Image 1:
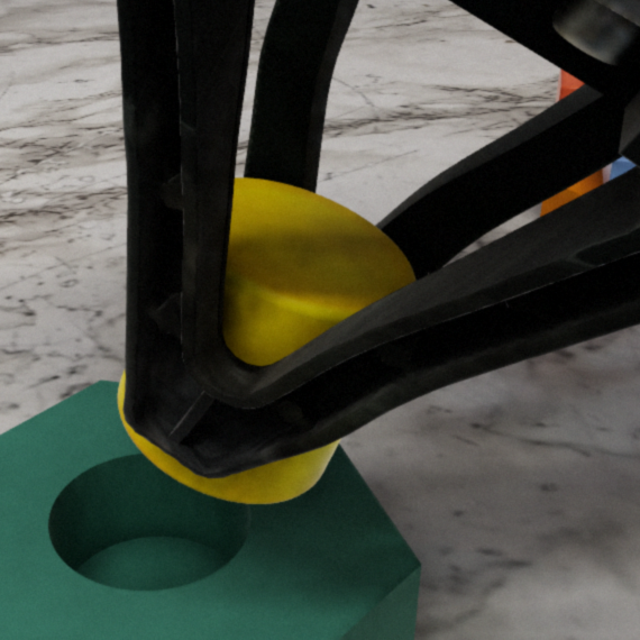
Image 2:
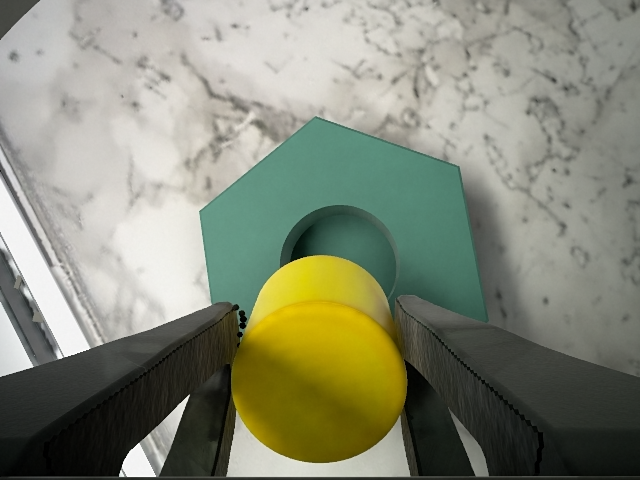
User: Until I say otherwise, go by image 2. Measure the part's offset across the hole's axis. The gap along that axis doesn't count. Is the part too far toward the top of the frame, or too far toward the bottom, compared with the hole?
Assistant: Too far toward the bottom
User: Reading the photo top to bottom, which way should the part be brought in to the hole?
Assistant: Toward the top
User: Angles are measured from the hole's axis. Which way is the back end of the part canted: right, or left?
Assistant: It's canted right.
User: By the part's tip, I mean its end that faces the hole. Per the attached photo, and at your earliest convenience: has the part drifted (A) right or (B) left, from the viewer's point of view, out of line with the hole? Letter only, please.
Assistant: B
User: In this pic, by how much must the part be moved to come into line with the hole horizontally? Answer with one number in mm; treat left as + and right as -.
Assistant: -2.7 mm
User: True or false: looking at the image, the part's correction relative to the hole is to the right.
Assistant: True
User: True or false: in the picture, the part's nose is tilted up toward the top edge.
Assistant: True
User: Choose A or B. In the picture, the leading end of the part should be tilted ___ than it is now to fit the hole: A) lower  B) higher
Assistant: A
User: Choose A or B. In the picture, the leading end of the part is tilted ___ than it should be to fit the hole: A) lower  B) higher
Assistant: B
